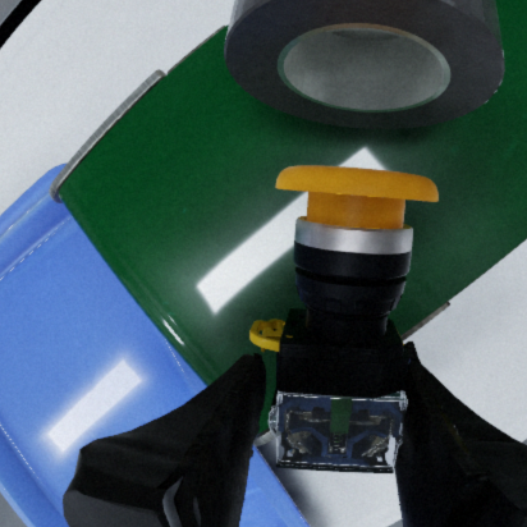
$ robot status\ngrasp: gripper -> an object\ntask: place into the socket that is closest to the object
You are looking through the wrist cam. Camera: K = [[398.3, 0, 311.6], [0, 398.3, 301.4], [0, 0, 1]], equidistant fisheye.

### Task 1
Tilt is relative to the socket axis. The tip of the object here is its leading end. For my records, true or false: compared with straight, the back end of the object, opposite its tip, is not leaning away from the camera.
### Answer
False
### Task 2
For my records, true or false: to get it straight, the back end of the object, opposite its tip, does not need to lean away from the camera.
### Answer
True
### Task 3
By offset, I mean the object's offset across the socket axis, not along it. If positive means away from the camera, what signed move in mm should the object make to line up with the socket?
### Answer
-3.6 mm
